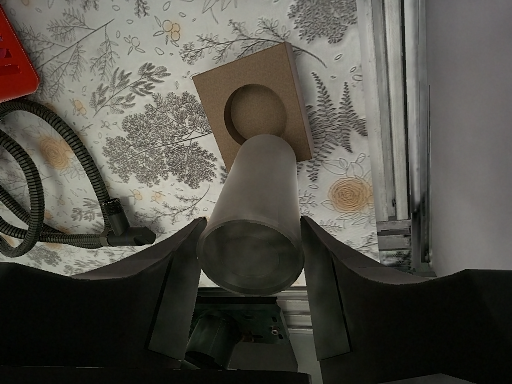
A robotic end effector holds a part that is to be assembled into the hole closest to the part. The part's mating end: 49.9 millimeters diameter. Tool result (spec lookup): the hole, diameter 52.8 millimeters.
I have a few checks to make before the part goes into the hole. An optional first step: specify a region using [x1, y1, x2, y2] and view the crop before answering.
[120, 0, 400, 280]
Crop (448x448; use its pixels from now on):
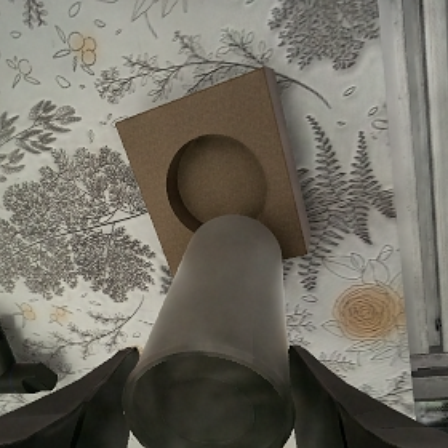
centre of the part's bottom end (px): (233, 259)
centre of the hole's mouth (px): (215, 189)
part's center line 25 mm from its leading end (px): (230, 281)
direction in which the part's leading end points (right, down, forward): [0.10, -0.51, 0.85]
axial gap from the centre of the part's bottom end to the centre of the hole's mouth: 7.3 mm
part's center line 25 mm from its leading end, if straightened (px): (223, 278)
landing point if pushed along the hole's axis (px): (236, 254)
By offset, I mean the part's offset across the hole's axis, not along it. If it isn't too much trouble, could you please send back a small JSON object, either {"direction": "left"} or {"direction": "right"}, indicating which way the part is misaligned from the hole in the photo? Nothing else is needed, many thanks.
{"direction": "right"}
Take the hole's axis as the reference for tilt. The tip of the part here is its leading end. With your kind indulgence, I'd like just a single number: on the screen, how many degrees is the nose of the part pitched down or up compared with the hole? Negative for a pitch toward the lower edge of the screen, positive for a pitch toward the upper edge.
+3°
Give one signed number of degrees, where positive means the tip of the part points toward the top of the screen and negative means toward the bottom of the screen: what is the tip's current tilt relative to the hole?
3
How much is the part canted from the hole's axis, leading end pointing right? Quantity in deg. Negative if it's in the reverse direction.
-8
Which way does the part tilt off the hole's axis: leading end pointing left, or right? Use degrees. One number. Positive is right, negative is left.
-8
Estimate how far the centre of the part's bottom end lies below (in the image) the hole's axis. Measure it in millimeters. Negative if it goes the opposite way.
34.0
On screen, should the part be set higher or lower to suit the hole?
higher
